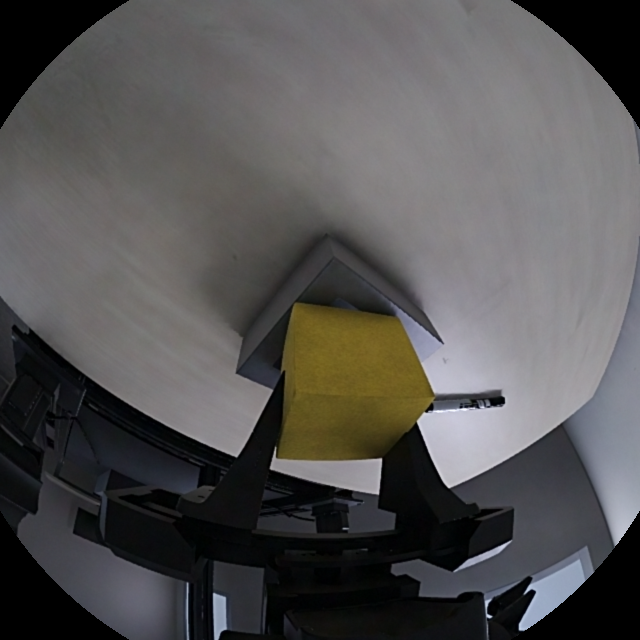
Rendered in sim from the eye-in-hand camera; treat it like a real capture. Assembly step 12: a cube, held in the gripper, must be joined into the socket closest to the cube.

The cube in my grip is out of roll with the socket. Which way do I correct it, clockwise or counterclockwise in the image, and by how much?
Clockwise, by 26°.
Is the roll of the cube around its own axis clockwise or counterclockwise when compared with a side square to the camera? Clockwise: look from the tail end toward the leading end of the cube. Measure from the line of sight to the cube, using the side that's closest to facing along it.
clockwise
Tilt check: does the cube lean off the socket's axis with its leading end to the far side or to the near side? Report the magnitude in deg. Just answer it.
0°
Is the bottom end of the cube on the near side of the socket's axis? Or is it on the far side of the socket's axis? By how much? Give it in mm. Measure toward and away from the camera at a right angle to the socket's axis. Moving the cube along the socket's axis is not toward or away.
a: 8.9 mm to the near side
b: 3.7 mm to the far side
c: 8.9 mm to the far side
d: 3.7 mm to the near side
a
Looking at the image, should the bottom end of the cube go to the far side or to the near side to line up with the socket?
far side
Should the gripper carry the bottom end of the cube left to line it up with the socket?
no
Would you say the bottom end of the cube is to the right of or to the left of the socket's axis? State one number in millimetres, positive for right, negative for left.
-3.6
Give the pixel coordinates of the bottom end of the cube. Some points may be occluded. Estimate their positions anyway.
(335, 349)
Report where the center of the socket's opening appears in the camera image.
(343, 357)
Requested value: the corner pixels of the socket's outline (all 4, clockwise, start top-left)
(337, 294), (412, 346), (346, 399), (270, 366)
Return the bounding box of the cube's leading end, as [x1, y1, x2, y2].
[279, 300, 400, 384]
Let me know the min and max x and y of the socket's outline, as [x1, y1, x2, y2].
[270, 294, 412, 399]
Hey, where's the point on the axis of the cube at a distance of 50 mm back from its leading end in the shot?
(346, 420)
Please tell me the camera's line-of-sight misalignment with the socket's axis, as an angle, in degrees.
47°
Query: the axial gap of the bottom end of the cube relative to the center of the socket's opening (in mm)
0.7 mm
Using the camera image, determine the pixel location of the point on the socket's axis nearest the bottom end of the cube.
(343, 358)
